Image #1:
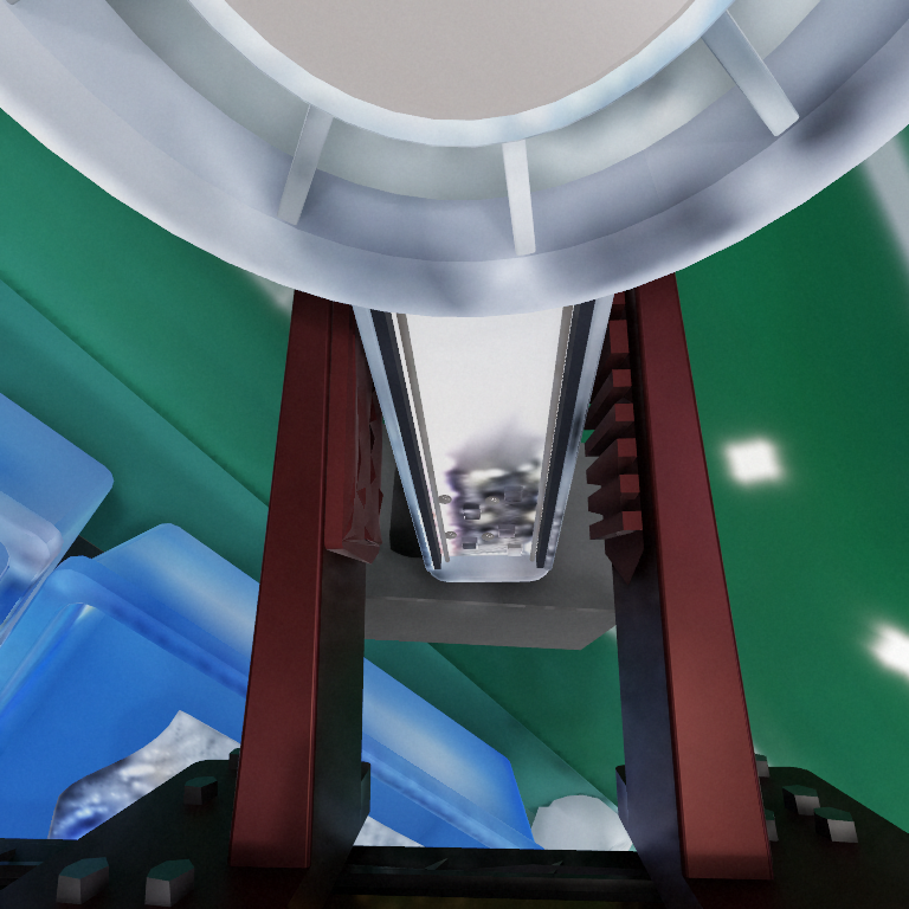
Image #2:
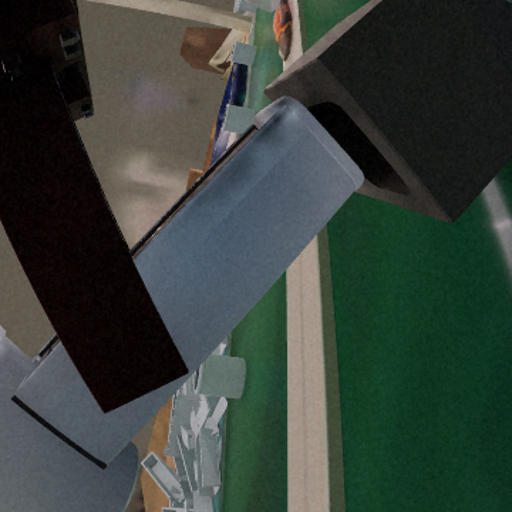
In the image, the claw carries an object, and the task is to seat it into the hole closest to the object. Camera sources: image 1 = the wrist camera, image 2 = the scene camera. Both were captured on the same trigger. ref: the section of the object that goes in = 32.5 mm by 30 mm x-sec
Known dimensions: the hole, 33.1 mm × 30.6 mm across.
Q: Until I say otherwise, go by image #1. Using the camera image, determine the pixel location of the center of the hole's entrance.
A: x=449, y=501
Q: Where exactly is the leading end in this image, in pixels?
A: x=487, y=520
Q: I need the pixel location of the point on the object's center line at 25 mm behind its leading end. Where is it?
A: x=486, y=468
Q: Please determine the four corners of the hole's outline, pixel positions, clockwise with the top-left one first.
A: x=396, y=445, x=503, y=455, x=507, y=564, x=387, y=555
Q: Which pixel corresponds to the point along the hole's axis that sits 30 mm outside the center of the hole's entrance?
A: x=468, y=439
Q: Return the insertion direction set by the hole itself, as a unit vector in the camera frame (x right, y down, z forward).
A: [-0.15, 0.53, 0.83]
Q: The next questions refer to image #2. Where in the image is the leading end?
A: x=310, y=144
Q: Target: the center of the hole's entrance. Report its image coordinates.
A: x=356, y=148
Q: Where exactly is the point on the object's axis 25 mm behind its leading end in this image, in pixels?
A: x=252, y=206
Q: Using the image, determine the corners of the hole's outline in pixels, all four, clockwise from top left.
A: x=303, y=107, x=335, y=99, x=417, y=198, x=372, y=186
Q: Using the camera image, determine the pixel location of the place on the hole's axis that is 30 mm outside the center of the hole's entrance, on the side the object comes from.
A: x=279, y=225
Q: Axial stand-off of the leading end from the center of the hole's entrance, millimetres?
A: 7.2 mm
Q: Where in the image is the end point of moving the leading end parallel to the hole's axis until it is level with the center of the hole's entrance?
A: x=327, y=127
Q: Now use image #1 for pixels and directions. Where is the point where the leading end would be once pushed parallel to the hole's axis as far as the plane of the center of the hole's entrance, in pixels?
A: x=482, y=532
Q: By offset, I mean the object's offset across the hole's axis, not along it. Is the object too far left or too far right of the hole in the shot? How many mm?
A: Right, 11.0 mm
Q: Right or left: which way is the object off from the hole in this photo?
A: It's off to the right.
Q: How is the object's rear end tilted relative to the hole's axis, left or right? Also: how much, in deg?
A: 12° left
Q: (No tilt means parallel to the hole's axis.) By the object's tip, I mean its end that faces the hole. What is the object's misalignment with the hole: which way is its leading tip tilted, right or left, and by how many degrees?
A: Right, 12 degrees
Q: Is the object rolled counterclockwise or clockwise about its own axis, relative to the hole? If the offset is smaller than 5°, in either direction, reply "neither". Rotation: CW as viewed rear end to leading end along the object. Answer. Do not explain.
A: neither
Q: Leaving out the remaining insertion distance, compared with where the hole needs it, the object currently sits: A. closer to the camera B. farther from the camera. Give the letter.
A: A
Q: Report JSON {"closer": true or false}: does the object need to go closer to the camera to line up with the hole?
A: {"closer": false}
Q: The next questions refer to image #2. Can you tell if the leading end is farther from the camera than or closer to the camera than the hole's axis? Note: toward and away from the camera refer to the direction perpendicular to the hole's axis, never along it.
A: Farther
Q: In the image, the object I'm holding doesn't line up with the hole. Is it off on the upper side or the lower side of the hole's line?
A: upper
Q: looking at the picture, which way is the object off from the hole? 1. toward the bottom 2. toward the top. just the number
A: 2
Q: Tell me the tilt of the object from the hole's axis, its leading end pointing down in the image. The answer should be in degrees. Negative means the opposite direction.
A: -3
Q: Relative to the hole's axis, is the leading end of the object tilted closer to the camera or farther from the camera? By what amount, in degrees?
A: 12° farther
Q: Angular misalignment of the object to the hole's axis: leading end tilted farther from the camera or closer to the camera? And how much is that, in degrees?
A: 12° farther
